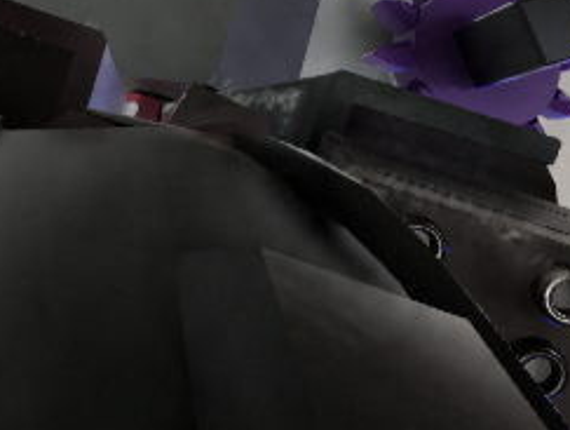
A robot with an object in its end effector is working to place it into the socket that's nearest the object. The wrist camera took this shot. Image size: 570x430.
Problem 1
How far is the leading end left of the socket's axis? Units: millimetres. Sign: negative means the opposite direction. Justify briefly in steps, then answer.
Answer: Leading end at (148, 99), socket at (161, 101)
Gap along the axis ≈ 1.7 mm
Pushed straight in, it lands at (150, 91)
Its miss has a component of 13.2 px left
Scale that way ≈ 5.03 px/mm
Offset = 13.2 / 5.03 = 2.6 mm
Answer: 2.6
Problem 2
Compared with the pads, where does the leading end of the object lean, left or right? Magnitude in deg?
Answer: Can't tell exactly from this view: probably between 4° left and 26° right. I'd look again from closer, or from another side.
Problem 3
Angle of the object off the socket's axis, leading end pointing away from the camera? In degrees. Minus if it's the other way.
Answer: -3
